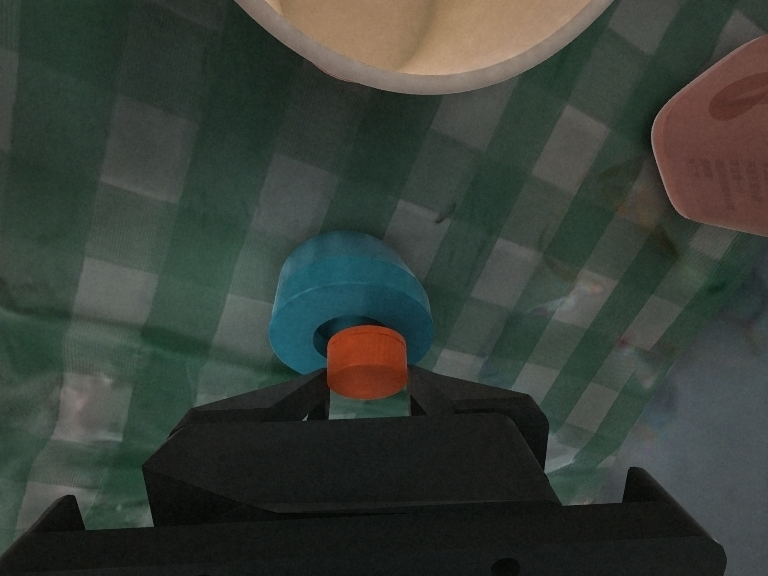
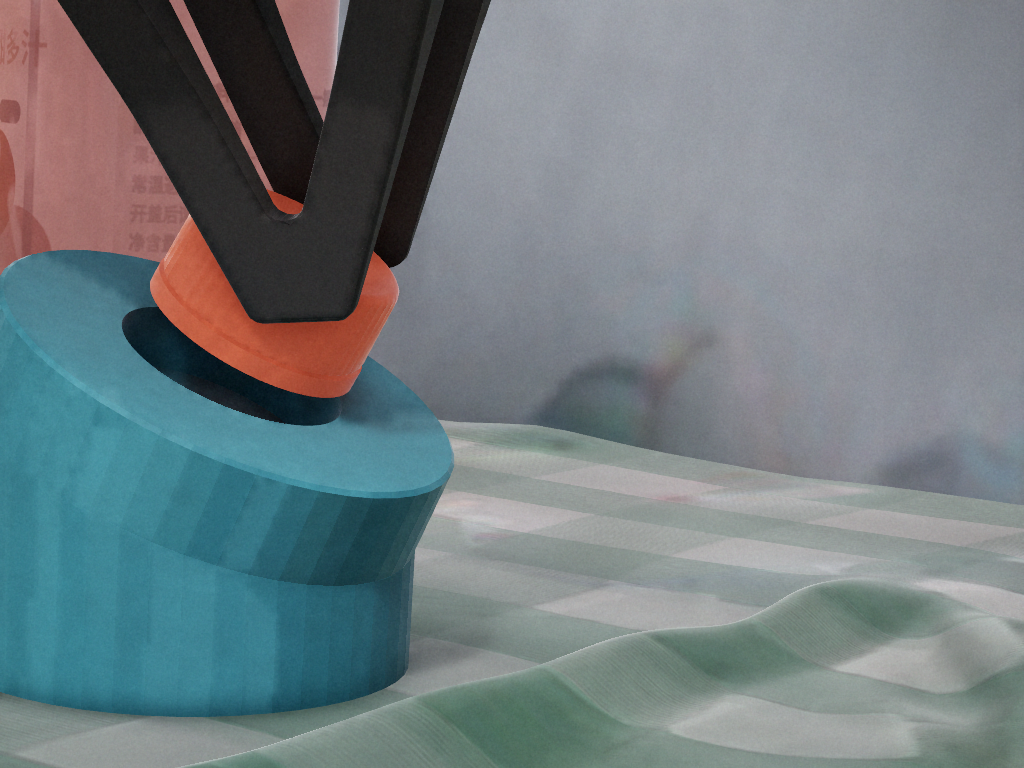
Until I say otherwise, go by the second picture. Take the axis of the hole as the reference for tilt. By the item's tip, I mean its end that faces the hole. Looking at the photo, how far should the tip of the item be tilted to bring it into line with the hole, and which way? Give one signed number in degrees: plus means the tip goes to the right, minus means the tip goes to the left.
5°
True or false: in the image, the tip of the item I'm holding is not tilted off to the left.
False
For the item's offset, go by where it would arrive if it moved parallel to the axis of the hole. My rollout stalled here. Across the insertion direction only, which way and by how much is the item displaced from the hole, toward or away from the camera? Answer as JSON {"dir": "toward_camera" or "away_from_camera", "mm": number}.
{"dir": "away_from_camera", "mm": 6.0}
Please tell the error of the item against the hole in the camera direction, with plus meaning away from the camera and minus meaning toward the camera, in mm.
+6.0 mm
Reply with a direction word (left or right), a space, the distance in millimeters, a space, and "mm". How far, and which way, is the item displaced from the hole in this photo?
right 0.7 mm
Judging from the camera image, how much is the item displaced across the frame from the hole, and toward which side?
0.7 mm toward the right
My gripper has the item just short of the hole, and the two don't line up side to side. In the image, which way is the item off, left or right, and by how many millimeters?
Right, 0.7 mm
